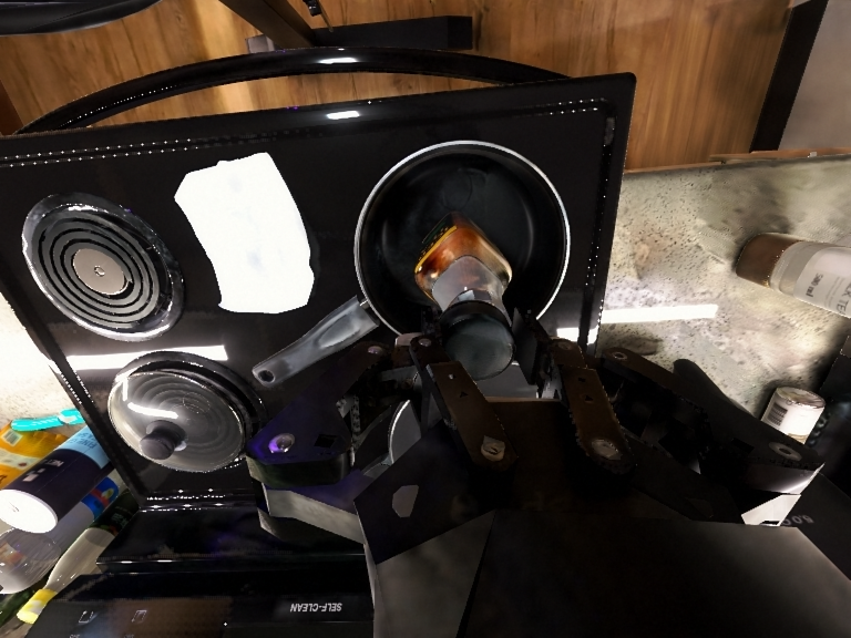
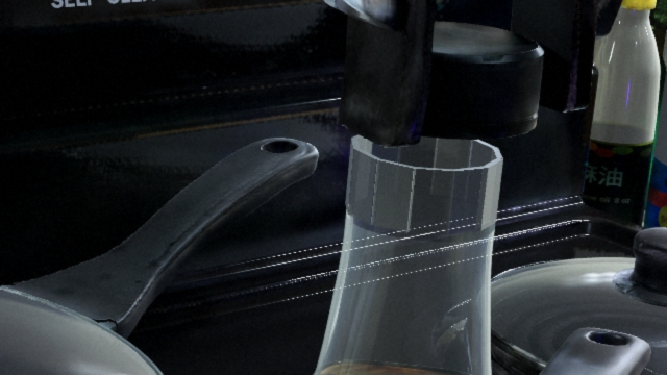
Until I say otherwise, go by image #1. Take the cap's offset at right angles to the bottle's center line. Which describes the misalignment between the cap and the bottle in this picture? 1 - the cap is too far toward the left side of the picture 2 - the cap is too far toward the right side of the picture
1

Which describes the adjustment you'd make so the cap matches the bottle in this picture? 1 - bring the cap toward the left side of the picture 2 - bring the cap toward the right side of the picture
2

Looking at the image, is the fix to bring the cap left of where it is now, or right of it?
The fix is to bring it right.

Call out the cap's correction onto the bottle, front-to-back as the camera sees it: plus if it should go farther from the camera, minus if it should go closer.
+1.7 mm
